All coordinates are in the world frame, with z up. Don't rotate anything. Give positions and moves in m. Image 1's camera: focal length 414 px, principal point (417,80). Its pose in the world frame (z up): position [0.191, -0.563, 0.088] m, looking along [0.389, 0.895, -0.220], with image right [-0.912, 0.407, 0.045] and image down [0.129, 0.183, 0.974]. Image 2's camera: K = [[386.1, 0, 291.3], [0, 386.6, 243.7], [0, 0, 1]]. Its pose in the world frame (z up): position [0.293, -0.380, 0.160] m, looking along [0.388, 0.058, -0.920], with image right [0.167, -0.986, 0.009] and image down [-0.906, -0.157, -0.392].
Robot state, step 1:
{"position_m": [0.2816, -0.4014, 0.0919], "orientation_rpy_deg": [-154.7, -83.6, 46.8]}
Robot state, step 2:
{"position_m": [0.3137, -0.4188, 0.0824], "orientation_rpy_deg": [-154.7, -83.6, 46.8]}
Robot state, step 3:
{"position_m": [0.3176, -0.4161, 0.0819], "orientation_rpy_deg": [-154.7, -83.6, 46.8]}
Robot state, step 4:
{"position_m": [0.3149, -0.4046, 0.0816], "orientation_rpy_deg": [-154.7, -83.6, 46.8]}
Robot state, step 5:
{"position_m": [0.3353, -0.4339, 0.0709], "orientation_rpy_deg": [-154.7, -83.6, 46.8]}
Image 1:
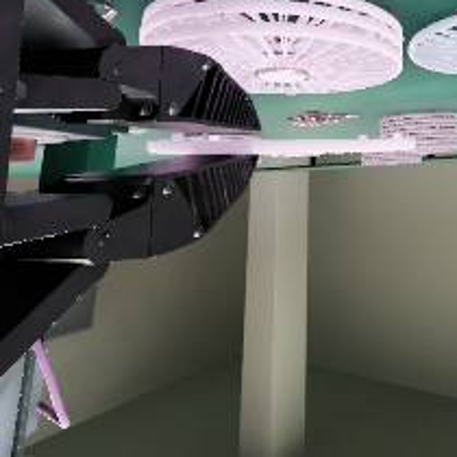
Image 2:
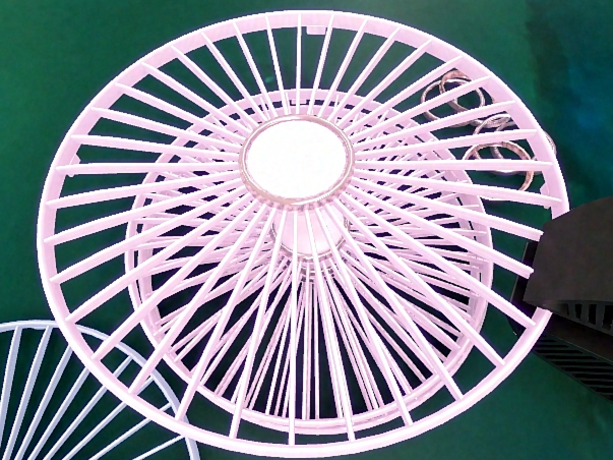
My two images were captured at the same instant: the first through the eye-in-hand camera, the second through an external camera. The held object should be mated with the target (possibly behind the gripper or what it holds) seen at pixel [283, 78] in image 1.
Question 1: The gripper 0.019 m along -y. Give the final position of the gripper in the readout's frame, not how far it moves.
[0.3353, -0.4529, 0.0709]
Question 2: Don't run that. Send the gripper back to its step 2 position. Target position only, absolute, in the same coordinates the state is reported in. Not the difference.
[0.3137, -0.4188, 0.0824]
